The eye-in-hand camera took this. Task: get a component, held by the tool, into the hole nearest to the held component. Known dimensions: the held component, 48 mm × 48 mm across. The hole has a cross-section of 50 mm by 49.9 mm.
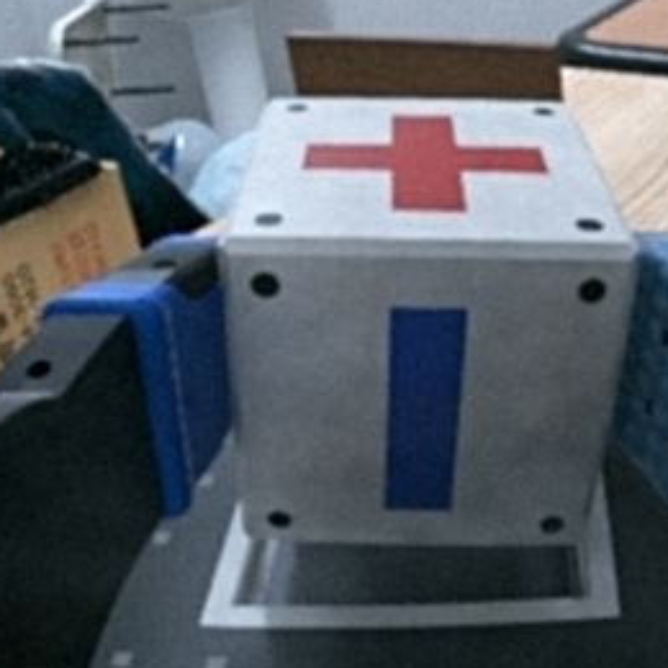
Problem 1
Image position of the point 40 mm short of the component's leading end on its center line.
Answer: (423, 212)
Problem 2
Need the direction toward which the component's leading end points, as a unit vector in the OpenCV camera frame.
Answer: [0.03, 0.86, 0.50]
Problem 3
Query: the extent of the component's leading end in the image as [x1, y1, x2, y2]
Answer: [241, 350, 584, 551]
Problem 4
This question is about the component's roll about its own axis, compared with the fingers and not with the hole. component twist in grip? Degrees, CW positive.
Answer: +3°
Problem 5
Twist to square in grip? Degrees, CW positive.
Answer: -3°
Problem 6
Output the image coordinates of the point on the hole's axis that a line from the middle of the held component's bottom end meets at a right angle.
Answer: (413, 456)
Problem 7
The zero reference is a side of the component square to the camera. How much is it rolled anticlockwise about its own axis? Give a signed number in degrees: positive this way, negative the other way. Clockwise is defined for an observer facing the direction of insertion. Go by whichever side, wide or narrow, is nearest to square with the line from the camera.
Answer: 2
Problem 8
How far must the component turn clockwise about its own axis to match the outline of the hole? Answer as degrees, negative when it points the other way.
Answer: 4
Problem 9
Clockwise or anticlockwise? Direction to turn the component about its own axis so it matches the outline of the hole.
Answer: Clockwise
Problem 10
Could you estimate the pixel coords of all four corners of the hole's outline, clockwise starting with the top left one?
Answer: (290, 400), (564, 382), (587, 595), (232, 605)
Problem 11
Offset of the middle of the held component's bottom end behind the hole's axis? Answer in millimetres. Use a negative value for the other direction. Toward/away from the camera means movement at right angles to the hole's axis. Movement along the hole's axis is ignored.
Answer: 4.1
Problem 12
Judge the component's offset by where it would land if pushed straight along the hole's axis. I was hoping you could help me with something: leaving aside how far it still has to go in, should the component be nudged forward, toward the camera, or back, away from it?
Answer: forward
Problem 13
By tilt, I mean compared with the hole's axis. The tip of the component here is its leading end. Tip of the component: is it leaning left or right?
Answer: Left.
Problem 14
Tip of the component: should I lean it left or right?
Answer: Right.
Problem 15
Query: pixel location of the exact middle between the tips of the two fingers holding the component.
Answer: (419, 273)
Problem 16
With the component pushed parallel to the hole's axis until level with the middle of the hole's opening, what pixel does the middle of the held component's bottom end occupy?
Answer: (417, 468)
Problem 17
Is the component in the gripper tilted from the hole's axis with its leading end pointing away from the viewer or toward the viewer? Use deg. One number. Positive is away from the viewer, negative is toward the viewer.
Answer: 2
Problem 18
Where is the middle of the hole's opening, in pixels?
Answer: (417, 485)
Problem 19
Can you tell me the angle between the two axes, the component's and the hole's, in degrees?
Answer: 9 degrees
